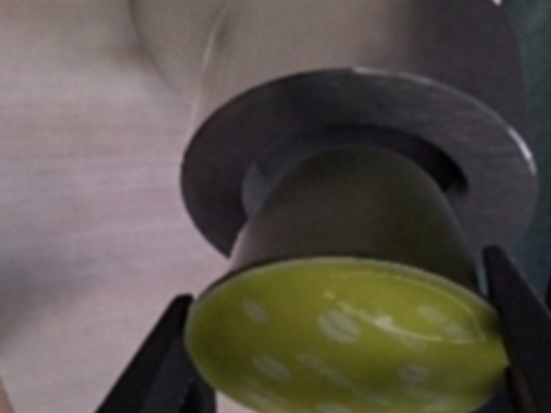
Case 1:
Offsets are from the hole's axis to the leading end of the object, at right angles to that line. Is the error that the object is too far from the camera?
No
